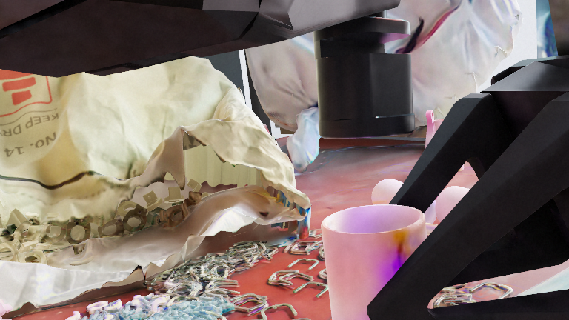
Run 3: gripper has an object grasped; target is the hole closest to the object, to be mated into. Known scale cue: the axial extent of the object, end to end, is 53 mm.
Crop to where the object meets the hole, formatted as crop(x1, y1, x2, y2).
crop(230, 0, 550, 320)
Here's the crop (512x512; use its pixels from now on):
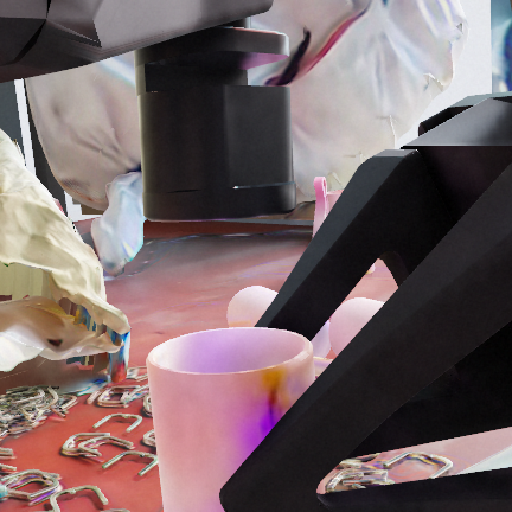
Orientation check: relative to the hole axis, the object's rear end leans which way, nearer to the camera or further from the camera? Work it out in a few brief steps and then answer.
If it were straight, the object would be seen about 83° from end-on
It's seen about 87° from end-on
Its rear end leans 87 - 83 = 4° further from the camera, so its lower end points nearer to the camera
So: further
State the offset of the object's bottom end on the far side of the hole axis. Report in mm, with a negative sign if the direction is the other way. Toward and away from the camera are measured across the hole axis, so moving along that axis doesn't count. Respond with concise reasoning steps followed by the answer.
Lower end at [219, 215], hole at [227, 348]
Gap along the axis ≈ 25.7 mm
Pushed straight in, it lands at [232, 351]
Its miss has a component of 3.1 px nearer to the camera
Scale that way ≈ 1.53 px/mm
Offset = 3.1 / 1.53 = 2.0 mm
So: -2.0
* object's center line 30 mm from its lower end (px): [210, 47]
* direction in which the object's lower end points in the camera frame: [0.07, 0.99, 0.10]
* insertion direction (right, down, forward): [0.13, 0.98, 0.15]
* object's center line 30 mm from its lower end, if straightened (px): [202, 47]
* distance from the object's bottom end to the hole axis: 2.2 mm
